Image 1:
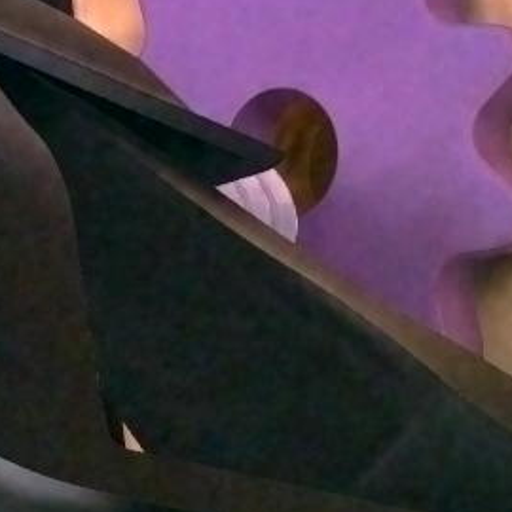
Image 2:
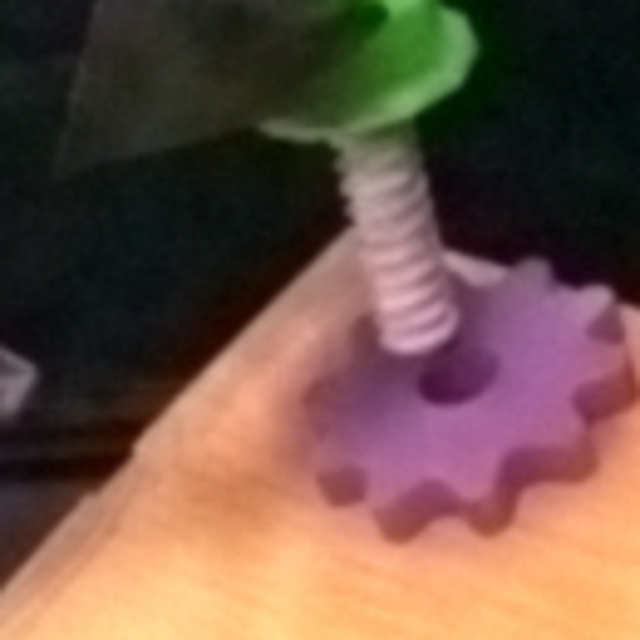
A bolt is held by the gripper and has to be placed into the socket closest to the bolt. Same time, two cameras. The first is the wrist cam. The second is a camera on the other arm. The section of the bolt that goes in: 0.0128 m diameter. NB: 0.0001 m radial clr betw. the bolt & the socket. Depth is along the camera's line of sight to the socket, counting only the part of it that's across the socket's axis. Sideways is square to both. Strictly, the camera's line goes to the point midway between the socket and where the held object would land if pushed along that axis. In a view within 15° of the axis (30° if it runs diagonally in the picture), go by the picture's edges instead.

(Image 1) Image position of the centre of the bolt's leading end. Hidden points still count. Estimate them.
(261, 217)

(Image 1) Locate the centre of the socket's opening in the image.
(279, 153)

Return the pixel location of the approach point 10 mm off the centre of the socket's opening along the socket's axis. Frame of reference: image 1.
(225, 148)

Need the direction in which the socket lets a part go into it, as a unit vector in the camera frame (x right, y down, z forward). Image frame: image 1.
[0.61, 0.06, 0.79]

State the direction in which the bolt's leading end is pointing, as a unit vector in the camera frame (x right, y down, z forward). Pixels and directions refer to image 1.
[0.69, 0.08, 0.72]

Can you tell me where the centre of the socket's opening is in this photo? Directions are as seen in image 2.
(458, 374)

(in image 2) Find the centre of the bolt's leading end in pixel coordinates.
(418, 339)

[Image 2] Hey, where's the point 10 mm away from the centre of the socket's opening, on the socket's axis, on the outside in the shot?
(439, 325)

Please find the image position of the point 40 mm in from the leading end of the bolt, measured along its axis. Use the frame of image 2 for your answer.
(363, 115)

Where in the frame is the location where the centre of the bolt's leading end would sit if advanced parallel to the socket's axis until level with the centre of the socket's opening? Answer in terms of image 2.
(428, 363)

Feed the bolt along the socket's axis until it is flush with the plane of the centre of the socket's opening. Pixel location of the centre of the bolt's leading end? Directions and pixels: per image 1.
(288, 219)

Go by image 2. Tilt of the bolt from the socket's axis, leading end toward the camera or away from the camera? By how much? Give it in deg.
toward, 1°

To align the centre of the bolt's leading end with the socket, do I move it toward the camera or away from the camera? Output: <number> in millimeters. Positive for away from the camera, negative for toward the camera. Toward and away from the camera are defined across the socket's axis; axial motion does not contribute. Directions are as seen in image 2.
-5.5

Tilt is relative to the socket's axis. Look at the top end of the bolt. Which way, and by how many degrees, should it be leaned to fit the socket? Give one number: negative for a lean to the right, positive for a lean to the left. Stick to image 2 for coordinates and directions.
+6°

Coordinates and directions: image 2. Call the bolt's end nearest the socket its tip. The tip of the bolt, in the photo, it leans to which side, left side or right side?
left
